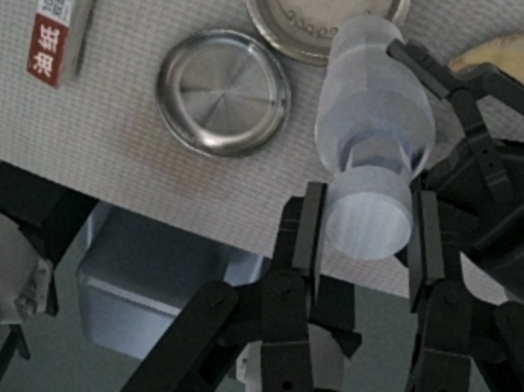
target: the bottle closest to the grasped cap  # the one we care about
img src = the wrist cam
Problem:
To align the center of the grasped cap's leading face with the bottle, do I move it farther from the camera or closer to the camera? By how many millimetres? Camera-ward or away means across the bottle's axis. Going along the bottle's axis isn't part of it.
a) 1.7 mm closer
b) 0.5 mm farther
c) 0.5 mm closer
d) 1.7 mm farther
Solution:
a

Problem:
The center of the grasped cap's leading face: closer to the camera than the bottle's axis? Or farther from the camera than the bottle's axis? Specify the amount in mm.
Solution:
farther, 1.7 mm

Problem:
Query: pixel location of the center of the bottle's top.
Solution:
(379, 180)

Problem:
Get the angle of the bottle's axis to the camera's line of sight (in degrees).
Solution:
34°

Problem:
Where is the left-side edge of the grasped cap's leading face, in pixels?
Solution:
(327, 201)

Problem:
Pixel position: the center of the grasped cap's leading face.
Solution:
(369, 200)

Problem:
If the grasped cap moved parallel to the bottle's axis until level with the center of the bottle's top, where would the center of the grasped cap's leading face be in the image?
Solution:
(368, 185)

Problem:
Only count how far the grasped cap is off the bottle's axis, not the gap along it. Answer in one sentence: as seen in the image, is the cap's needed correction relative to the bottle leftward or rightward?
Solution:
Its needed correction is rightward.

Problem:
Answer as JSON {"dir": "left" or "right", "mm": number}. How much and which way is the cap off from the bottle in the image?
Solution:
{"dir": "left", "mm": 4.3}

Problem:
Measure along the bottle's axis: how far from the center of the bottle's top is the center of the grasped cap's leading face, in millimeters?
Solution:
9.6 mm

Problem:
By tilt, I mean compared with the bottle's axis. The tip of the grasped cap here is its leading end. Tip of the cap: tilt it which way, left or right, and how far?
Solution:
4° to the left

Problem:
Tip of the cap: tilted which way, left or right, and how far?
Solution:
4° to the right

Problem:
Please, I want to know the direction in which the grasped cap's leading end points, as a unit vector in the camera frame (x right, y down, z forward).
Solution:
[0.03, -0.63, 0.77]

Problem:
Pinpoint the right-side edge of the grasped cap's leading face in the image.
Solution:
(411, 198)
